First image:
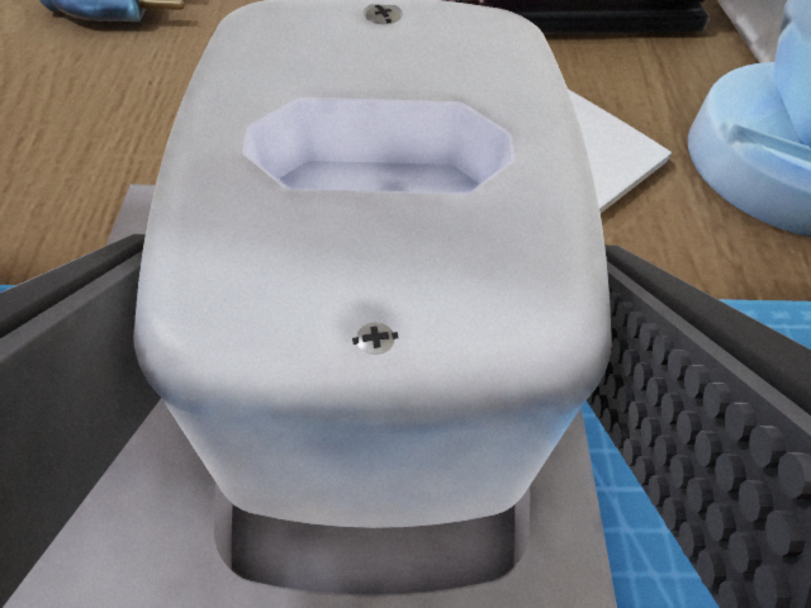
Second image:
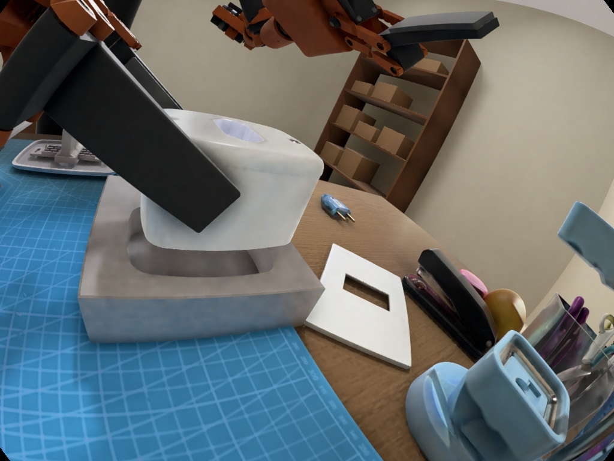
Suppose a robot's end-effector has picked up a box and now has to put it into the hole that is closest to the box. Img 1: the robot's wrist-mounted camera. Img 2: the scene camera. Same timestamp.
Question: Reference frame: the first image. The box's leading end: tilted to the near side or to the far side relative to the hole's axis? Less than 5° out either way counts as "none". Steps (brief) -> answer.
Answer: Leading end at [377, 327]
30 mm back along its center line: [379, 225]
If it were straight, that would be at [377, 217]
The difference has a component of 7.9 px to the near side
At about 4.31 px/mm, that's 7.9 / 4.31 = 1.8 mm
Its rear end leans asin(1.8 / 30) = 3° that way, so its leading end points to the far side
Answer: none
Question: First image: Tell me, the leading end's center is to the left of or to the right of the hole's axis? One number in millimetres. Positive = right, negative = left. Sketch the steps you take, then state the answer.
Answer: Leading end at [377, 327], hole at [375, 390]
Gap along the axis ≈ 15.0 mm
Pushed straight in, it lands at [377, 369]
Its miss has a component of 2.3 px right
Scale that way ≈ 4.69 px/mm
Offset = 2.3 / 4.69 = 0.5 mm
Answer: +0.5
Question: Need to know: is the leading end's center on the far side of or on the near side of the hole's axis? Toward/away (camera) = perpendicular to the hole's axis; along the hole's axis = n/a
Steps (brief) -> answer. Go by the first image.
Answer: The first image: leading end at [377, 327], hole at [375, 390]
The second image: leading end at [214, 215], hole at [199, 237]
Let g be the gap along the axis, d the offset away from the first image's camera, and s the offset to the right in the first image
s ≈ 0.5 mm
In the first image it looks 12.4 mm out along the axis: 0.52 g + 0.85 d = 12.4
In the second image it looks 13.2 mm out along the axis: 0.83 g + 0.2 d - 0.53 s = 13.2
Solving: g = 14.9 mm, d = 5.5 mm
Answer: far side
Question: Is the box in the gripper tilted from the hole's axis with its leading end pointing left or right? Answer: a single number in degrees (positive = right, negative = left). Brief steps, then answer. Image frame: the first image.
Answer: Leading end at [377, 327]
30 mm back along its center line: [379, 225]
If it were straight, that would be at [377, 217]
The difference has a component of 1.6 px right
At about 6.15 px/mm, that's 1.6 / 6.15 = 0.3 mm
Its rear end leans asin(0.3 / 30) = 1° that way, so its leading end points left
Answer: -1
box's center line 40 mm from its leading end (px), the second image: [232, 143]
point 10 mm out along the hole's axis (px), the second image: [203, 222]
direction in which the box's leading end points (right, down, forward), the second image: [-0.36, 0.81, 0.46]
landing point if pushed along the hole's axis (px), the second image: [208, 238]
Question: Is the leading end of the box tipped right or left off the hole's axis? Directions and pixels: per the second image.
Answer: right
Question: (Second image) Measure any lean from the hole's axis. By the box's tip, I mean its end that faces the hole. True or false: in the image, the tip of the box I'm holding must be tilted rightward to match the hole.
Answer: False
